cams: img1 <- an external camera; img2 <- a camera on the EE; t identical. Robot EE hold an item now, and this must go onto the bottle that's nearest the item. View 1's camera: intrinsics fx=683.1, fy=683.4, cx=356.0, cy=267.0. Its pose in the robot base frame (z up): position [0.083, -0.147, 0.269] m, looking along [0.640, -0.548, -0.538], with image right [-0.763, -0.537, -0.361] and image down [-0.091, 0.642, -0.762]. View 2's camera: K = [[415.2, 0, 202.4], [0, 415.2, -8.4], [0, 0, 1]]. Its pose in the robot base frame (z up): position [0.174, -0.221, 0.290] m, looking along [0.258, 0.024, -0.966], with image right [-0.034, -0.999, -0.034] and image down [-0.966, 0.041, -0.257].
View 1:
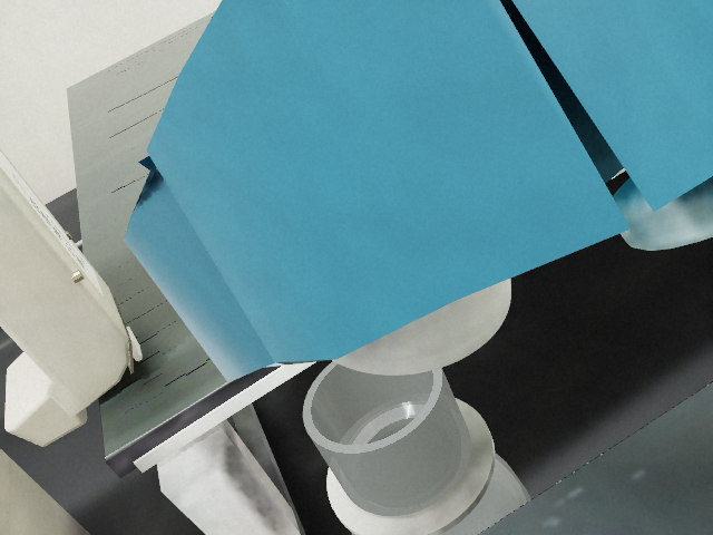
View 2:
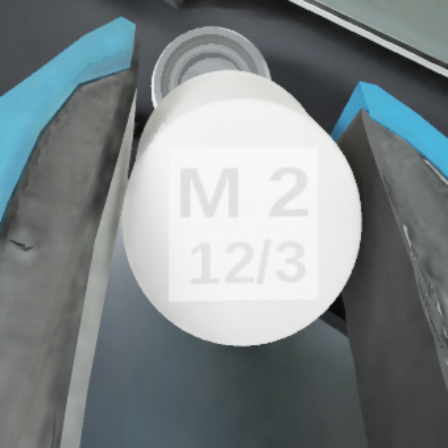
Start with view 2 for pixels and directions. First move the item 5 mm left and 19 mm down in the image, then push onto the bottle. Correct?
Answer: No. That move goes the wrong way. Swing the item's back end 3° left and 12° up in the image, pivoting on its bottom. Move the item 5 mm left and 19 mm up in the image. Then guide it straight on.

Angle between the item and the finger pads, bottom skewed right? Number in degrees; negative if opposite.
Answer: 1
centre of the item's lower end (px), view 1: x=403, y=294
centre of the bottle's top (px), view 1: x=370, y=391
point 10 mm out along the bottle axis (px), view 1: x=355, y=362
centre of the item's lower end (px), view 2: x=229, y=162
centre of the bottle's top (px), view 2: x=209, y=83
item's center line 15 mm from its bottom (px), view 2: x=235, y=191
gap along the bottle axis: 30 mm
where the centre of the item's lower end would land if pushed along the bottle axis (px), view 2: x=226, y=148
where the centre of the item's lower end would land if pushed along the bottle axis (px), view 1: x=447, y=395
